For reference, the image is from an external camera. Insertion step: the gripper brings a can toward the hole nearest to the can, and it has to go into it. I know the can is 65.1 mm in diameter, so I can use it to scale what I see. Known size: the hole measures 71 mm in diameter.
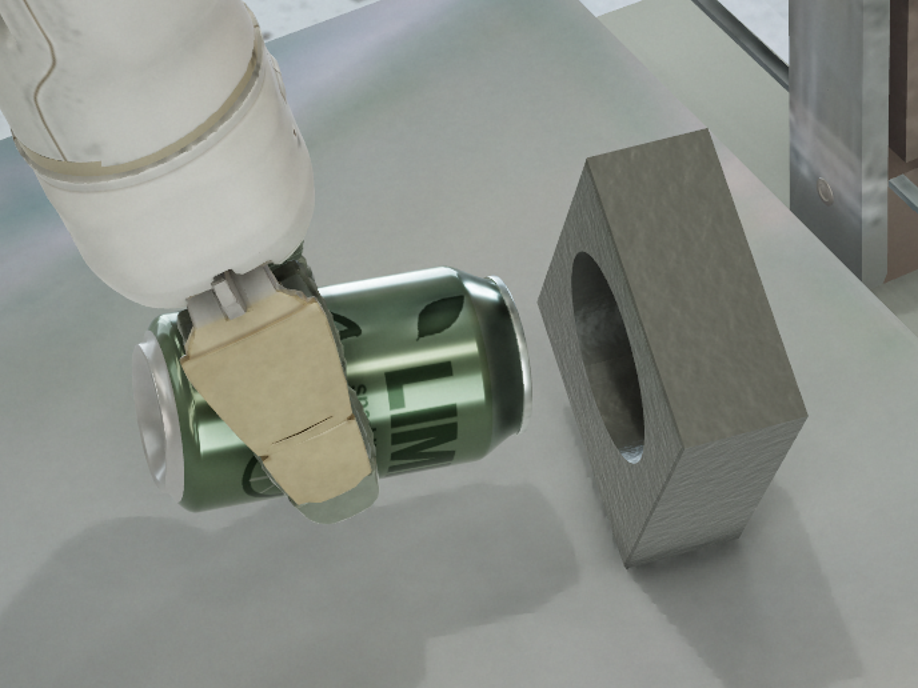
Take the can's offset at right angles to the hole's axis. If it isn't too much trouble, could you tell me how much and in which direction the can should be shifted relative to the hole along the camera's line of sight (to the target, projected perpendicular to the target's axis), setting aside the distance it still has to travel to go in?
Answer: 21 mm toward the camera
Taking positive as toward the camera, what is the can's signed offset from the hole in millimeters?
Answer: -21 mm
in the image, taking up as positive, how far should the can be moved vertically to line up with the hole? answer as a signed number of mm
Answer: -9 mm
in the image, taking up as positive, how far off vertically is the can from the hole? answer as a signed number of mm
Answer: +9 mm
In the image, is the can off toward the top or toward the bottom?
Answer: Top
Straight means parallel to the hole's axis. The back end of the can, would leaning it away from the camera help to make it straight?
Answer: Yes
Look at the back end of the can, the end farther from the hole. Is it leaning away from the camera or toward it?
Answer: Toward it
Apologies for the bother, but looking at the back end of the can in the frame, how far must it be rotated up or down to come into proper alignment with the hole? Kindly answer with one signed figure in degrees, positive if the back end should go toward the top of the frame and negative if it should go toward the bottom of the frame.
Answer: -4°
